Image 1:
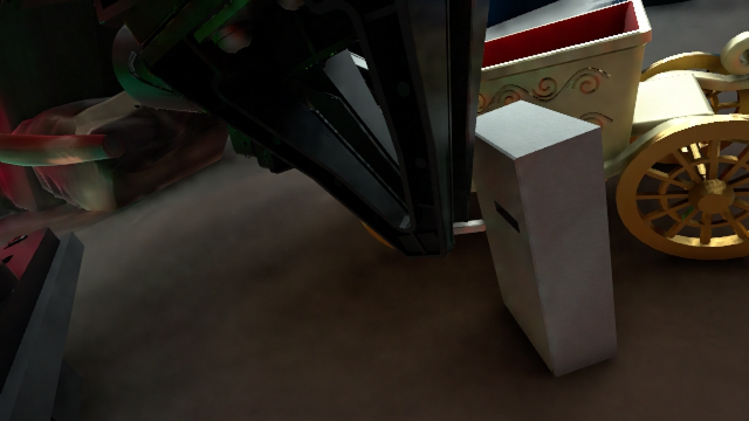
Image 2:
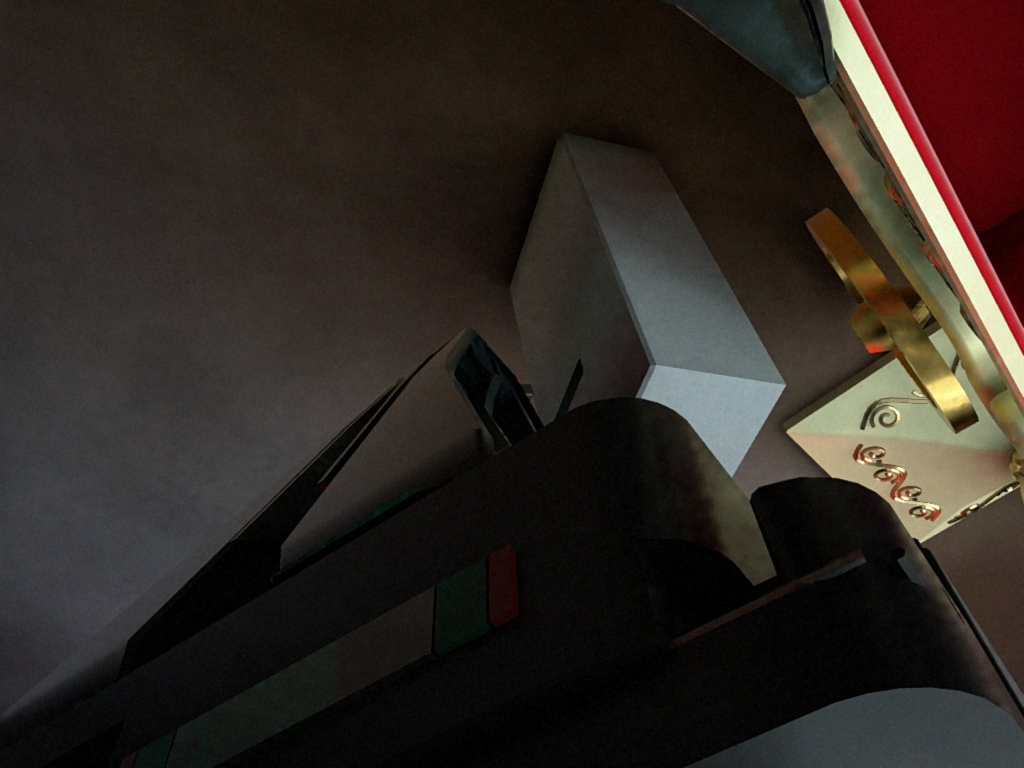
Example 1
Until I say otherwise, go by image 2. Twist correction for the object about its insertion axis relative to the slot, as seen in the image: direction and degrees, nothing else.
counterclockwise 11°

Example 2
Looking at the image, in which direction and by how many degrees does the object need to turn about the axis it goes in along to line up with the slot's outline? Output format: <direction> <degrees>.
counterclockwise 11

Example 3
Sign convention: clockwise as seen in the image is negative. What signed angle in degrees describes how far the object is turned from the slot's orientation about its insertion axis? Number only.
-11

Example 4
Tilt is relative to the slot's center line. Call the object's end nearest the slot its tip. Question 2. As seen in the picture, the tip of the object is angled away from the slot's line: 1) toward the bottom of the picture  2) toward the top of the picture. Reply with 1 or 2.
2

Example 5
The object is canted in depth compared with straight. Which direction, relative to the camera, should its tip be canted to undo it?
Toward the camera

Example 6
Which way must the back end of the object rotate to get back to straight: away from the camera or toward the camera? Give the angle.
Away from the camera, 13°

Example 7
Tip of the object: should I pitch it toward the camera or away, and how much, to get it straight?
Toward, 13°
